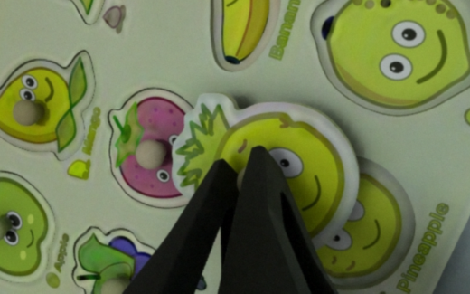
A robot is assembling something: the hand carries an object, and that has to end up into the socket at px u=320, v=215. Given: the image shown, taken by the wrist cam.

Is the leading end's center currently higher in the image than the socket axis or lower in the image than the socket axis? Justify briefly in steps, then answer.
Leading end at [260, 169], socket at [320, 215]
Gap along the axis ≈ 18.7 mm
Pushed straight in, it lands at [274, 156]
Its miss has a component of 53.6 px toward the top of the picture
Scale that way ≈ 2.55 px/mm
Offset = 53.6 / 2.55 = 21.0 mm
Final answer: Higher
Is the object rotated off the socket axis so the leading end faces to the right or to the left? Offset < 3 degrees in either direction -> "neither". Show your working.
Leading end at [260, 169]
10 mm back along its center line: [252, 177]
If it were straight, that would be at [252, 177]
The difference has a component of 0.1 px to the left
At about 3.02 px/mm, that's 0.1 / 3.02 = 0.0 mm
Its rear end leans asin(0.0 / 10) = 0° that way
Final answer: neither
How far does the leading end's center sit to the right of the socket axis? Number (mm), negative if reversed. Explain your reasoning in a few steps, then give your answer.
Leading end at [260, 169], socket at [320, 215]
Gap along the axis ≈ 18.7 mm
Pushed straight in, it lands at [274, 156]
Its miss has a component of 48.0 px to the left
Scale that way ≈ 2.62 px/mm
Offset = 48.0 / 2.62 = 18.3 mm
Final answer: -18.3
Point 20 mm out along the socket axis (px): [312, 236]
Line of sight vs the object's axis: 22 degrees
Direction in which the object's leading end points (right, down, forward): [0.33, -0.14, 0.94]
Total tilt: 0 degrees
